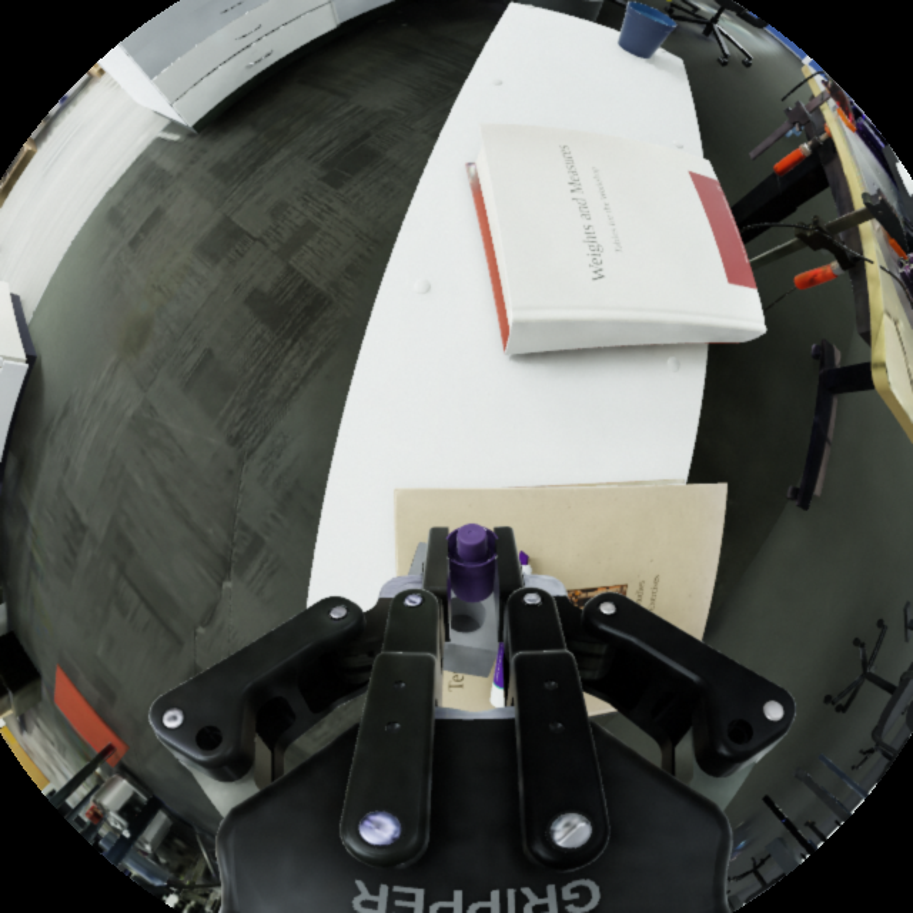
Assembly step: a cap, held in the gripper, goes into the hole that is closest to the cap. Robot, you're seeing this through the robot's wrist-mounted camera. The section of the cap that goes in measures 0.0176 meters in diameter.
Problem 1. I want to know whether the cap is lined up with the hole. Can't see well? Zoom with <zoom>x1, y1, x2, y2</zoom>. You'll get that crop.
<zoom>390, 520, 570, 700</zoom>
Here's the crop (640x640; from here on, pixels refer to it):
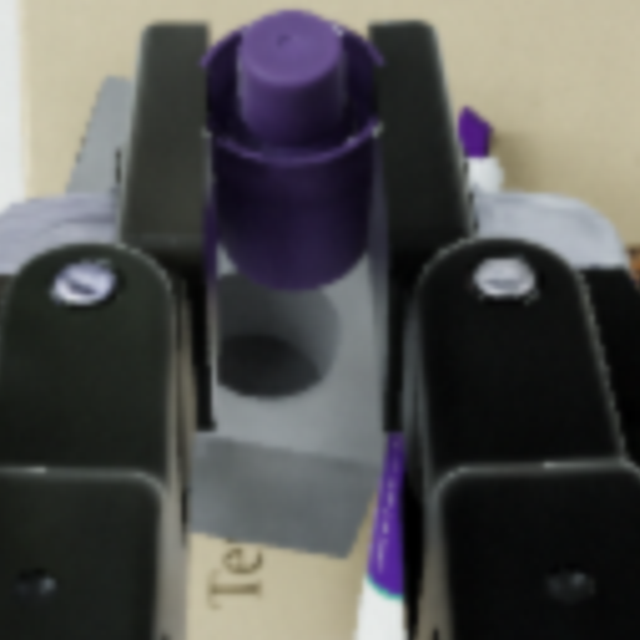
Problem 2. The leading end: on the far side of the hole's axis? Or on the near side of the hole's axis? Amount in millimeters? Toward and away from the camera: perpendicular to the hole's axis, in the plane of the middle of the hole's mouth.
5.4 mm to the near side
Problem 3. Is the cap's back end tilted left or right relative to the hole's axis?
Left
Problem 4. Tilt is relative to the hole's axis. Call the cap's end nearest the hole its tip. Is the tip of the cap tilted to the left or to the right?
The tip is tilted to the right.
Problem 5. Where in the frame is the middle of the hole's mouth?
(264, 331)
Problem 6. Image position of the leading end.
(295, 229)
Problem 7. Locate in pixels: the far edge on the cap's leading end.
(304, 169)
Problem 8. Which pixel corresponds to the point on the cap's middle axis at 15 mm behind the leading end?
(293, 141)
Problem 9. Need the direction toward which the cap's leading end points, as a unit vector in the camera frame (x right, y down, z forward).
[0.04, 0.81, 0.58]
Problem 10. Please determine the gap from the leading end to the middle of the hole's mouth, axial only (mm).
30.8
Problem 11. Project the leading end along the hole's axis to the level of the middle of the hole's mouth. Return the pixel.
(270, 369)
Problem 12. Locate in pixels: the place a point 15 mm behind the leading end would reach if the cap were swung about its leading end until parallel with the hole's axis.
(310, 140)
